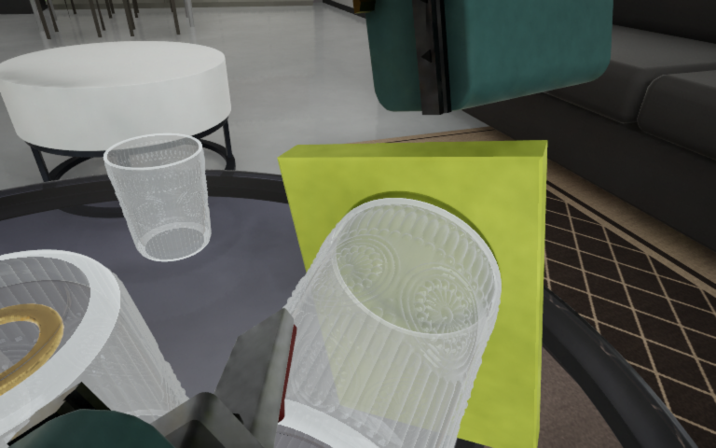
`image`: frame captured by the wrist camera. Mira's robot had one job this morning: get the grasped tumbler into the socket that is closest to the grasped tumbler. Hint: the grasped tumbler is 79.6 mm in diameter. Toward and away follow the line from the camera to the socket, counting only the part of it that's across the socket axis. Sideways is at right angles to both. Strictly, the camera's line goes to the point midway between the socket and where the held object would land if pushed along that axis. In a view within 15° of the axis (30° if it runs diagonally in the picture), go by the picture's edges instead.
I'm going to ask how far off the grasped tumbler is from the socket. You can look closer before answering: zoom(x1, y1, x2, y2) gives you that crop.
zoom(230, 48, 630, 448)
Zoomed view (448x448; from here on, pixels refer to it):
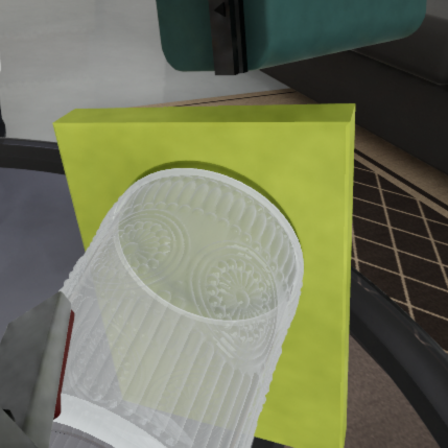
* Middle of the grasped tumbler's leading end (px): [202, 251]
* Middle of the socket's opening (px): [202, 249]
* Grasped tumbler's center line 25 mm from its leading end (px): [182, 294]
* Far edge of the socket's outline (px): [168, 306]
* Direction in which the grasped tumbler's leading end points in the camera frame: [0.38, -0.54, 0.75]
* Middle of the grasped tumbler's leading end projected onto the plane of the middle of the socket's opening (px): [207, 242]

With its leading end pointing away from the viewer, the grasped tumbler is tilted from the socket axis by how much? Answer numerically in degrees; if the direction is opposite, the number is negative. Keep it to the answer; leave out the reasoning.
-3

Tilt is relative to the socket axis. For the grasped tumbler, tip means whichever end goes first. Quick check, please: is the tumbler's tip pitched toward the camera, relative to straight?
Yes

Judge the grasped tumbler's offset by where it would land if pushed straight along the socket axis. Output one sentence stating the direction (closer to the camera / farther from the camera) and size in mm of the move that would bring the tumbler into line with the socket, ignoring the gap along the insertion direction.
Move it 4.7 mm farther from the camera.

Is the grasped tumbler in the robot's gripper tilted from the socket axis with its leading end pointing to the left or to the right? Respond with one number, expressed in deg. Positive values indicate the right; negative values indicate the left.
-4

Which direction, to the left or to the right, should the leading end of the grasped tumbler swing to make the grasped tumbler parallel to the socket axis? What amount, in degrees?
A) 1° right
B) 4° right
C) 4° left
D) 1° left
B
